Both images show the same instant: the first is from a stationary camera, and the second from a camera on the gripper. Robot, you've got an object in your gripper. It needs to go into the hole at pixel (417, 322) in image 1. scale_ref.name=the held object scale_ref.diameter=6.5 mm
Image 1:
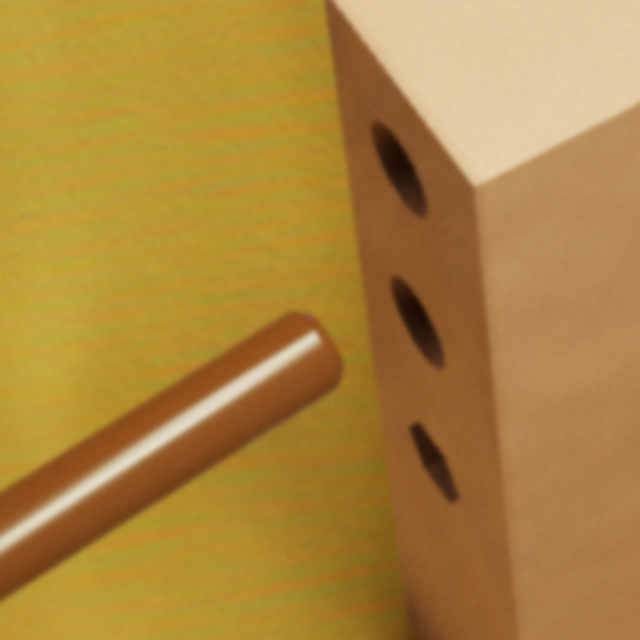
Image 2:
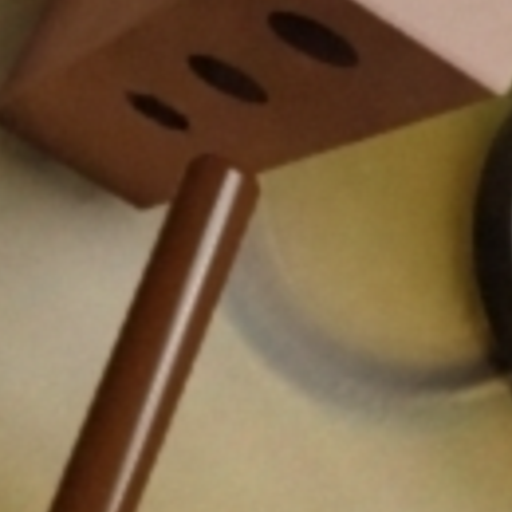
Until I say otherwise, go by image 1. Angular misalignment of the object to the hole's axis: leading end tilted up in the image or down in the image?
Up

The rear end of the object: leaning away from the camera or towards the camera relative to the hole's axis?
Towards

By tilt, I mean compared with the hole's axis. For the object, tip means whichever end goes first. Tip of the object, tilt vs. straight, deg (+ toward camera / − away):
-4°
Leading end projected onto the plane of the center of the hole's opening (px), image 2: (273, 79)

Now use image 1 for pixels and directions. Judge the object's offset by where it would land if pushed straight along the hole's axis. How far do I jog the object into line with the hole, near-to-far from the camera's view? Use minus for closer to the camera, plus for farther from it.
+6.5 mm

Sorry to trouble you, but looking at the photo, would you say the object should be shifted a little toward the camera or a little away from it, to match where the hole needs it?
away
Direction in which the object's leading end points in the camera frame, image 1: [0.81, -0.51, 0.29]
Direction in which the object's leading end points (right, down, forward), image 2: [0.36, -0.92, 0.16]
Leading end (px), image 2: (227, 167)
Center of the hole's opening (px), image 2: (227, 79)
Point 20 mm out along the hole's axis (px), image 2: (118, 286)
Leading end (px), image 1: (322, 343)
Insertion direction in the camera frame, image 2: [0.45, -0.88, 0.17]
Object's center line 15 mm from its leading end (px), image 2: (160, 338)
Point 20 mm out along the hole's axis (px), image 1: (176, 448)
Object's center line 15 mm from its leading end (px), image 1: (148, 453)
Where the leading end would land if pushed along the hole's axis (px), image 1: (425, 290)

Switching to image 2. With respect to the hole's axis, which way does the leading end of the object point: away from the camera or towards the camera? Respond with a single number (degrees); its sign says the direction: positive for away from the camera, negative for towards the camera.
-1

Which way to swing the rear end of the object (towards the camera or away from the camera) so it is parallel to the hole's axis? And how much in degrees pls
1° towards
